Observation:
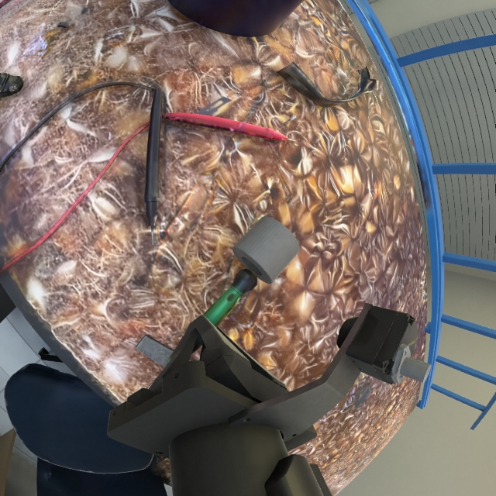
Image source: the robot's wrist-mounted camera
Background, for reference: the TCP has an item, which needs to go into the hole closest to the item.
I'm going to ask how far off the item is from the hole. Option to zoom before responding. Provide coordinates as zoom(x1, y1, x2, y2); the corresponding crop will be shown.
zoom(200, 230, 310, 340)
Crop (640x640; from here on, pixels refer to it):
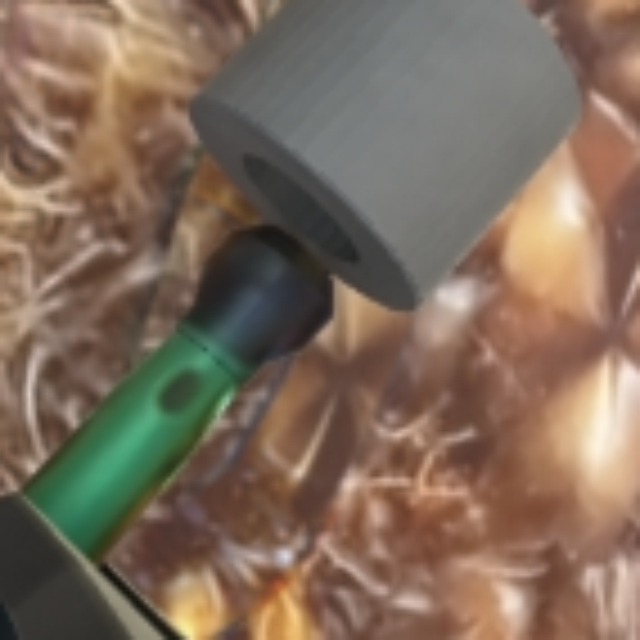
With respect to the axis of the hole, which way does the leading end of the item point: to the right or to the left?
Left
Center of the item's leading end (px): (298, 254)
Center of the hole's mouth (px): (299, 209)
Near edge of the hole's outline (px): (311, 195)
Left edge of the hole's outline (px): (241, 155)
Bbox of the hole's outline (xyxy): [241, 153, 359, 263]
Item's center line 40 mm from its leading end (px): (111, 468)
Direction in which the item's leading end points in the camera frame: [0.64, -0.71, 0.28]
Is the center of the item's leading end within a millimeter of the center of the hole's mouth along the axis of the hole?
No
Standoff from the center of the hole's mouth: 4.3 mm
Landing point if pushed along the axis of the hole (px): (318, 232)
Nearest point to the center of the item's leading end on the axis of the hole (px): (279, 231)
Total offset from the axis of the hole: 5.1 mm
